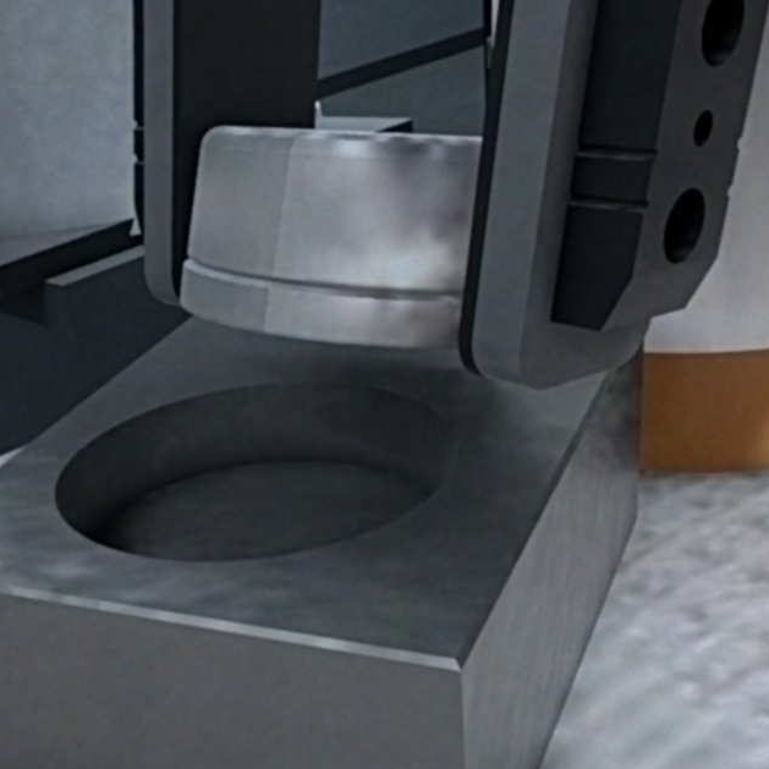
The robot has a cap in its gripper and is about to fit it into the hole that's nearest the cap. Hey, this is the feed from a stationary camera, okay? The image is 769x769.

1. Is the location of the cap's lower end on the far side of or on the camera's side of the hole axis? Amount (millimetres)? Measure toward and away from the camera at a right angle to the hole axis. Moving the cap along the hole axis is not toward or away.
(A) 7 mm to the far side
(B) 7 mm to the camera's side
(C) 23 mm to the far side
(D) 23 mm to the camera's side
A

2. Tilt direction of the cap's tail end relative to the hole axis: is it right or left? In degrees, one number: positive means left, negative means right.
-12

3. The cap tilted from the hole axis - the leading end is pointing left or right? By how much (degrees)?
Left, 12°

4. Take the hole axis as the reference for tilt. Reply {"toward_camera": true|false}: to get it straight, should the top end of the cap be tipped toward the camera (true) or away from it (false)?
{"toward_camera": true}

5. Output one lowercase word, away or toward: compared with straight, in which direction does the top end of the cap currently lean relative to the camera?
away
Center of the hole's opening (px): (248, 460)
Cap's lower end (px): (362, 314)
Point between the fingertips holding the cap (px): (371, 277)
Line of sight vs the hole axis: 65°
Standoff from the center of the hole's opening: 13 mm
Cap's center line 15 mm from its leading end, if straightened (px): (352, 179)
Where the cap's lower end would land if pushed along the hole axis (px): (370, 421)
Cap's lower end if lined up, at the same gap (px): (234, 352)
